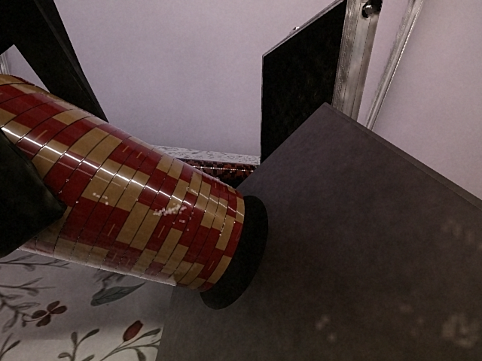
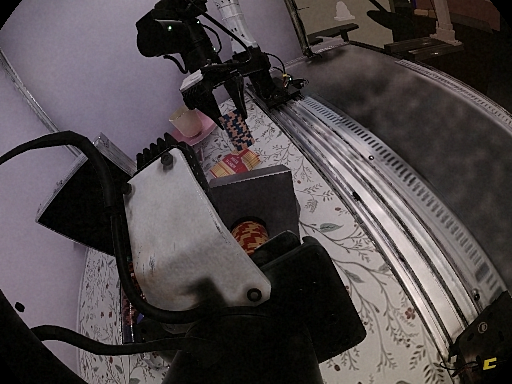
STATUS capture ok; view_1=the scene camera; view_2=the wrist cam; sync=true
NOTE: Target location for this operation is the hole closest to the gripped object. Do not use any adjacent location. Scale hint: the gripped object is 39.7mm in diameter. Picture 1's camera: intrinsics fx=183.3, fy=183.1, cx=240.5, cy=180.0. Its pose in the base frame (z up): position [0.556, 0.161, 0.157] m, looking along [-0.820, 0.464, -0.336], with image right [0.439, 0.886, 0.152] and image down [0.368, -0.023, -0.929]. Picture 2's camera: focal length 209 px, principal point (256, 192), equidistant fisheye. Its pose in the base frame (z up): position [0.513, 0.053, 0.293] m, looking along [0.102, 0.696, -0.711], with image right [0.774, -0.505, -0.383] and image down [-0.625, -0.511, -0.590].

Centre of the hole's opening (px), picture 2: (249, 234)
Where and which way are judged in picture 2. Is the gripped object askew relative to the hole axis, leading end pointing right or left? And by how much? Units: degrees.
Left, 1 degree
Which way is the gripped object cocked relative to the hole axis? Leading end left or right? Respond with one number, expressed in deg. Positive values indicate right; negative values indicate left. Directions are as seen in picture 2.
-1
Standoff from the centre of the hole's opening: 7 mm
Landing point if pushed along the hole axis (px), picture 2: (248, 234)
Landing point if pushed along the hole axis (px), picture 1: (229, 241)
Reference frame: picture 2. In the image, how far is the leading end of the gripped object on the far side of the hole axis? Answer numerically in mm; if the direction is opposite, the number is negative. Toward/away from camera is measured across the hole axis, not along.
-1
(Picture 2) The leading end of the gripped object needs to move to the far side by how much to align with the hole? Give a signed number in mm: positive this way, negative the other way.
1
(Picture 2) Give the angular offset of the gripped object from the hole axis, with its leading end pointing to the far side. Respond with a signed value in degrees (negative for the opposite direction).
-4
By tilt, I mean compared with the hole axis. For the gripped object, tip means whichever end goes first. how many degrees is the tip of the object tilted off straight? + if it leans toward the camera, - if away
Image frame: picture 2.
+4°
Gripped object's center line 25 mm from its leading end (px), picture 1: (152, 210)
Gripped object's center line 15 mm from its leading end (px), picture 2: (250, 245)
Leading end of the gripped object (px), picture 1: (215, 234)
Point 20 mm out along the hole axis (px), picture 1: (185, 224)
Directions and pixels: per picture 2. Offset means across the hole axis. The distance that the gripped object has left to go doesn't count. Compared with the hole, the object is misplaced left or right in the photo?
Left
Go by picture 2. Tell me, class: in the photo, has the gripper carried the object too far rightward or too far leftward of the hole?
It has carried it too far leftward.
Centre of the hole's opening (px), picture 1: (228, 243)
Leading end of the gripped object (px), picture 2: (249, 237)
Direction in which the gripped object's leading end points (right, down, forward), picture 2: [-0.13, -0.33, 0.93]
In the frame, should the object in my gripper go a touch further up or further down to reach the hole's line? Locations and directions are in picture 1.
down
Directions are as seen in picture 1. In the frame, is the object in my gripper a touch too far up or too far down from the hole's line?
up
